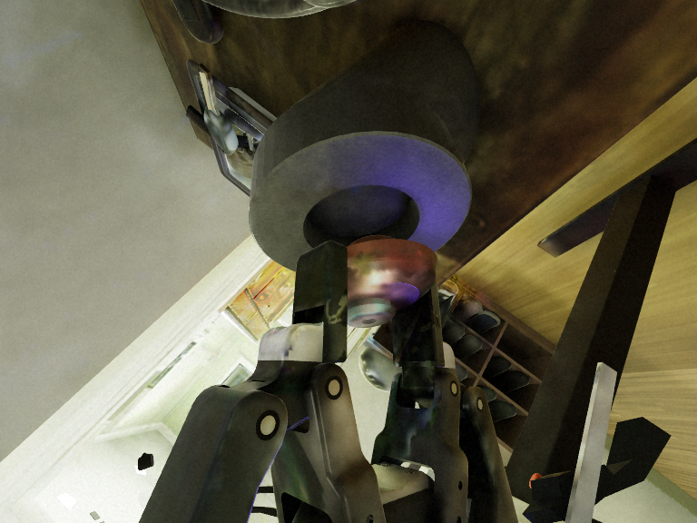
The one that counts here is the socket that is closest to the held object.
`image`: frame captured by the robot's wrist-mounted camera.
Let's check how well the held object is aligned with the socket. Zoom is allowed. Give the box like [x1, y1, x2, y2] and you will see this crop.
[250, 120, 460, 330]
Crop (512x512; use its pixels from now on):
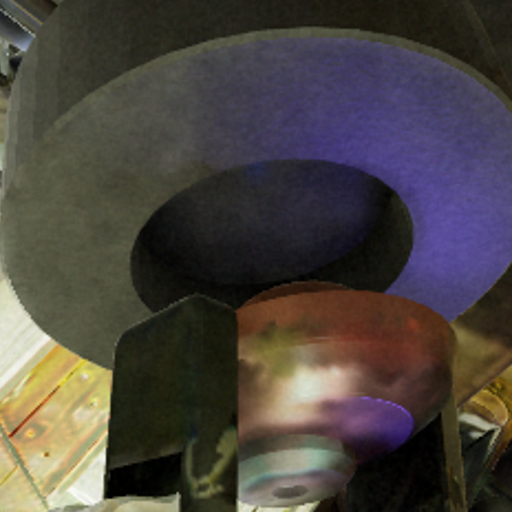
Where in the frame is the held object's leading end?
(299, 319)
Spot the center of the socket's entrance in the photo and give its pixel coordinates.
(272, 264)
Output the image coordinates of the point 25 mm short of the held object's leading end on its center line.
(320, 455)
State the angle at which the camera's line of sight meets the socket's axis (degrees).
53°
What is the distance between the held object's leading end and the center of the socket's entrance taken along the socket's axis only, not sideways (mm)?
14.6 mm
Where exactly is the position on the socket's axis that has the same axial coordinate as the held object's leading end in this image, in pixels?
(283, 330)
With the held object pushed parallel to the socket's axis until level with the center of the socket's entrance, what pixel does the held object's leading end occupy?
(287, 252)
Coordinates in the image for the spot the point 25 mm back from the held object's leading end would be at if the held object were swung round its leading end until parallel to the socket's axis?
(324, 454)
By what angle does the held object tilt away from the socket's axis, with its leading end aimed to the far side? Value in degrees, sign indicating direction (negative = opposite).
0
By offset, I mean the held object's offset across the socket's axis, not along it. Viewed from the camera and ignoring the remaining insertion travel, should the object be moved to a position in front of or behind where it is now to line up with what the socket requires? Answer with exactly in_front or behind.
behind
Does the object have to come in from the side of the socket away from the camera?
No
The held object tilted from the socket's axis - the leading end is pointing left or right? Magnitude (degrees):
right, 1°
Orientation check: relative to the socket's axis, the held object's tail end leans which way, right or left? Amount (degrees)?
left, 1°
